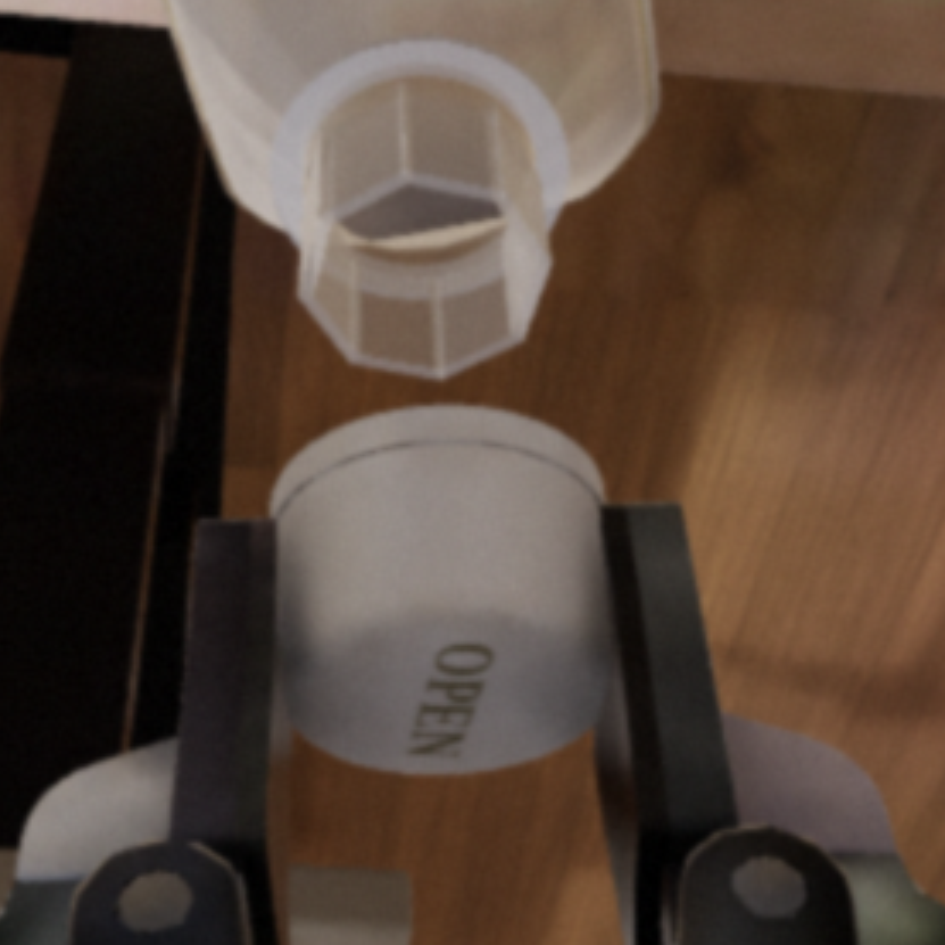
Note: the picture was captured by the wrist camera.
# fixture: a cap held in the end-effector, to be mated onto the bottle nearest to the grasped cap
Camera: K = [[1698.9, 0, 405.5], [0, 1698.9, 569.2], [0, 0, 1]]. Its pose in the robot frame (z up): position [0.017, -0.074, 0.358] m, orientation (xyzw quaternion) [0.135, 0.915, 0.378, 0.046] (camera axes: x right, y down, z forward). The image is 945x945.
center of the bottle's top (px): [423, 281]
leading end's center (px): [437, 507]
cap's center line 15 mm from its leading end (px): [444, 644]
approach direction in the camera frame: [-0.02, -0.70, 0.71]
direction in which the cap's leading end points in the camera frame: [-0.03, -0.83, 0.56]
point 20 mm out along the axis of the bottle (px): [428, 406]
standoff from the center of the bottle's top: 26.4 mm
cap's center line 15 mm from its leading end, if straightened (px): [442, 624]
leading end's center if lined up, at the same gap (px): [430, 451]
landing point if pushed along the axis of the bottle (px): [429, 336]

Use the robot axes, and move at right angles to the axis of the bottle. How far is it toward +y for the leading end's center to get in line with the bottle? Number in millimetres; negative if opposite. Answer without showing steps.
-6.9

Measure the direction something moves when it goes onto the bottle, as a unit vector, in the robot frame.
[0.00, 0.00, -1.00]

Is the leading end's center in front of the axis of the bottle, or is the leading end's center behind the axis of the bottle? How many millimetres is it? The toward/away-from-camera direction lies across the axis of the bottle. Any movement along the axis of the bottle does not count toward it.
7.0 mm behind

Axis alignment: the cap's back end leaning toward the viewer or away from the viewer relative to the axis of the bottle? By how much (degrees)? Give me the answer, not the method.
11.2° away

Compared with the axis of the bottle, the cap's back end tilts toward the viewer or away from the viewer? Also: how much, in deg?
11.2° away

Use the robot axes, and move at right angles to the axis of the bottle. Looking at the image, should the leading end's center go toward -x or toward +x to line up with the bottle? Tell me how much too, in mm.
1.3 mm -x

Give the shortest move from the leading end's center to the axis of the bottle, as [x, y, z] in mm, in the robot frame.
[-1.3, -6.9, 0.0]
